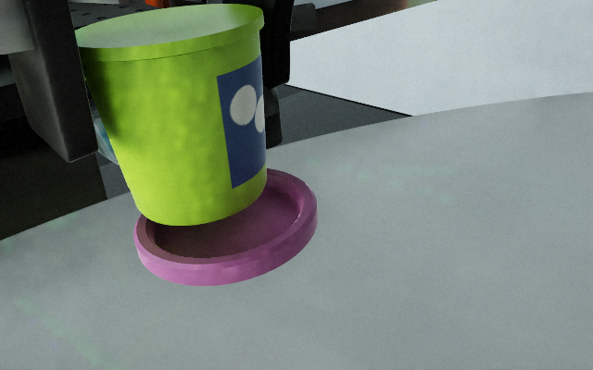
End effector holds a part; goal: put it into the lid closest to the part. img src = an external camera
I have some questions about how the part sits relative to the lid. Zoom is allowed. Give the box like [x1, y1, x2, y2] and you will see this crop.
[50, 0, 380, 330]
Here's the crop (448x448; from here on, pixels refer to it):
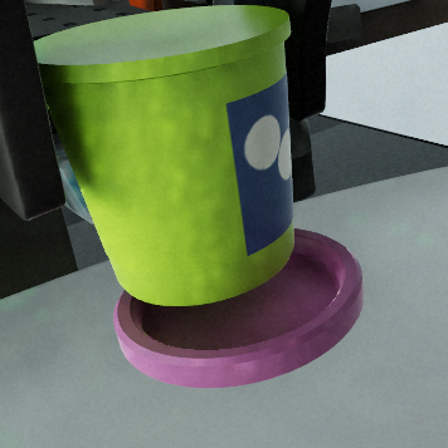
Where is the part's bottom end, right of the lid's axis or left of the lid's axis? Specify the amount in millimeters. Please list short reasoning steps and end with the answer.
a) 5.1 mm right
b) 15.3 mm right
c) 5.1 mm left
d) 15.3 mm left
Leading end at [208, 259], lid at [238, 282]
Gap along the axis ≈ 1.7 mm
Pushed straight in, it lands at [209, 266]
Its miss has a component of 25.6 px left
Scale that way ≈ 5.02 px/mm
Offset = 25.6 / 5.02 = 5.1 mm
So: c
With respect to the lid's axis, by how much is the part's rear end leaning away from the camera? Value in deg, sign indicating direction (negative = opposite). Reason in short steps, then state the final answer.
If it were straight, the part would be seen about 63° from end-on
It's seen about 63° from end-on
Its rear end leans 63 - 63 = 0°
So: 0
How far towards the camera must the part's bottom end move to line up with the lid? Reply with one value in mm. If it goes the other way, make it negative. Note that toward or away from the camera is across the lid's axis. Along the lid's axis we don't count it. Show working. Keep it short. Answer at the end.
Leading end at [208, 259], lid at [238, 282]
Gap along the axis ≈ 1.7 mm
Pushed straight in, it lands at [209, 266]
Its miss has a component of 21.7 px farther from the camera
Scale that way ≈ 2.37 px/mm
Offset = 21.7 / 2.37 = 9.2 mm
So: 9.2
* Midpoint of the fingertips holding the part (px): [163, 153]
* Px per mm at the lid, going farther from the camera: 2.5
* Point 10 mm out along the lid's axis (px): [230, 237]
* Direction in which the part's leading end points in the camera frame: [0.09, 0.88, 0.47]
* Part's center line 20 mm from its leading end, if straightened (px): [190, 168]
